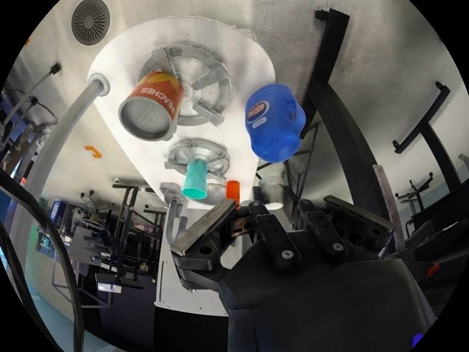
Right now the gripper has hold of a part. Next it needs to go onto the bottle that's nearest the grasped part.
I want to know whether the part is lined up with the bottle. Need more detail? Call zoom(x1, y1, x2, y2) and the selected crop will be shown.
zoom(220, 140, 320, 240)
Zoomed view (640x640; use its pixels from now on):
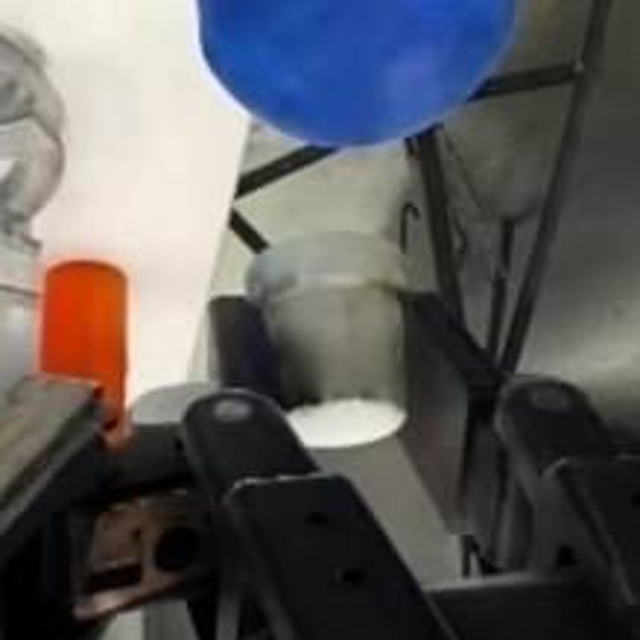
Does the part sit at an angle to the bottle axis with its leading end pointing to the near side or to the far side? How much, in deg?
near side, 1°
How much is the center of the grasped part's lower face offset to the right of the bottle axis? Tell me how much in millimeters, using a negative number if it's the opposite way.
-11.9
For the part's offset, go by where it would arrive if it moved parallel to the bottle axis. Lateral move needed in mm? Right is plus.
11.9 mm
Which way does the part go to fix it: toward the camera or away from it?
Toward the camera, 5.7 mm.
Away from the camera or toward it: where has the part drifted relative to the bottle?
Away from it
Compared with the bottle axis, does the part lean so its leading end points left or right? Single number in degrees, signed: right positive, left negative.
-1
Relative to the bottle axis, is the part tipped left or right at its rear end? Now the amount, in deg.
right, 1°
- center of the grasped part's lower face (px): (325, 272)
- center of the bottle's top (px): (384, 118)
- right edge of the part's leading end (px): (408, 262)
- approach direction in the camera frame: [0.03, -0.86, 0.51]
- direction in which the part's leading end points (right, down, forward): [0.01, -0.86, 0.51]
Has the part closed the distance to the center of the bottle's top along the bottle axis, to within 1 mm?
no
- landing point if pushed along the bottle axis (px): (314, 147)
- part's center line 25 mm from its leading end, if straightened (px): (337, 426)
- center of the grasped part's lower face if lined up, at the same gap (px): (402, 245)
